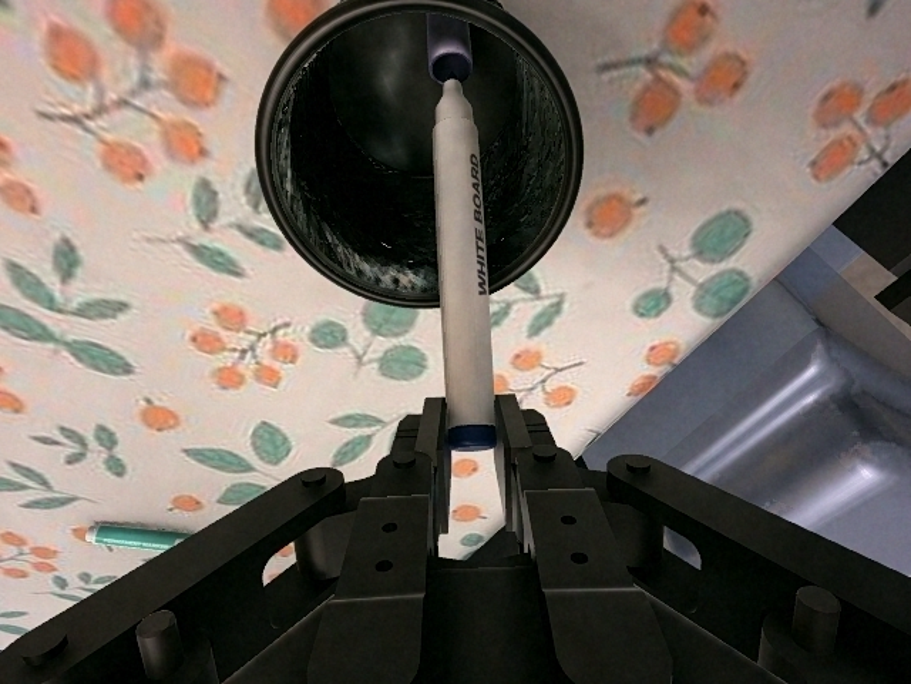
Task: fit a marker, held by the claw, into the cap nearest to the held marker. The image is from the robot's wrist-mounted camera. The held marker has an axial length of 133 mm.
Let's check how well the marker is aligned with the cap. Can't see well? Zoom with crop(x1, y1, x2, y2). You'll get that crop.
crop(390, 0, 540, 150)
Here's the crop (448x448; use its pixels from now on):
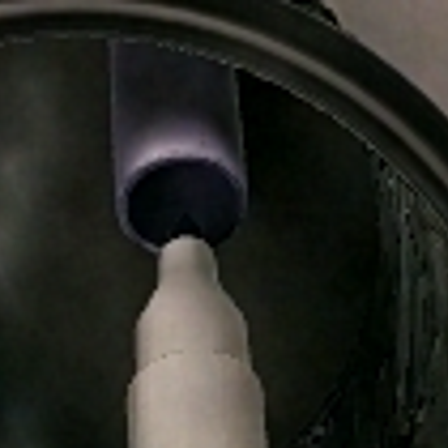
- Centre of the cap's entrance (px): [182, 207]
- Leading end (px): [184, 218]
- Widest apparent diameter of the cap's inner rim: 112 px
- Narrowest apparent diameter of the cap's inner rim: 88 px
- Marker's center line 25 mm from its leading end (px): [194, 390]
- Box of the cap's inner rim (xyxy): [126, 161, 237, 250]
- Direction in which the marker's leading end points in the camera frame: [-0.05, -0.95, 0.32]
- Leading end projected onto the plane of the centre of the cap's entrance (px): [182, 195]
